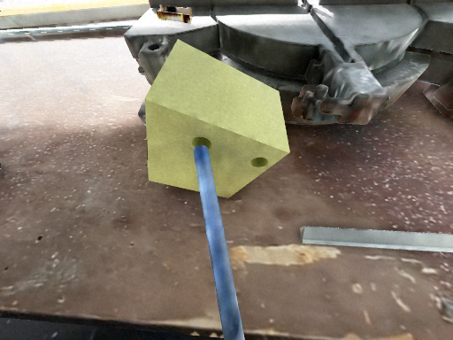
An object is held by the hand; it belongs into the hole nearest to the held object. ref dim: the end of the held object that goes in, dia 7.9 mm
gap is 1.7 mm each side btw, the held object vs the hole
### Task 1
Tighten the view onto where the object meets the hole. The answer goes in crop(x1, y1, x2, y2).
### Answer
crop(150, 100, 250, 200)
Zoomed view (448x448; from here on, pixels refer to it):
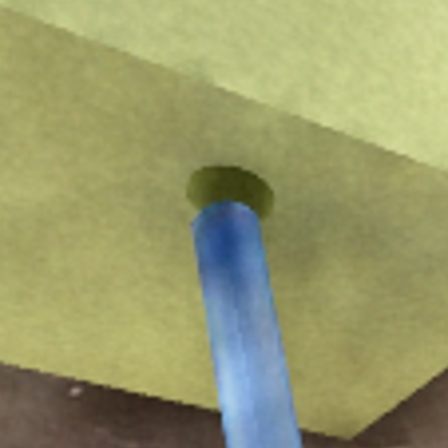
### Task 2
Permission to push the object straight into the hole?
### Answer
Not yet. Swing the object's back end 19 deg left and 11 deg to the near side, pivoting on its leading end. Shift the object 2.6 mm to the far side. Then guide it straight in.
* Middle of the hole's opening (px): [230, 196]
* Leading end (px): [222, 212]
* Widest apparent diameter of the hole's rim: 92 px
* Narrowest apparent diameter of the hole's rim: 57 px
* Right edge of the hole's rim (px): [274, 206]
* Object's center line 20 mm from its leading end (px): [251, 374]
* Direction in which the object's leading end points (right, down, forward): [-0.20, -0.94, 0.26]
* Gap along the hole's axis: 4.7 mm
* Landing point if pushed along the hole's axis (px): [229, 182]
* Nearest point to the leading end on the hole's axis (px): [224, 226]
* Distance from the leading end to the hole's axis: 2.6 mm
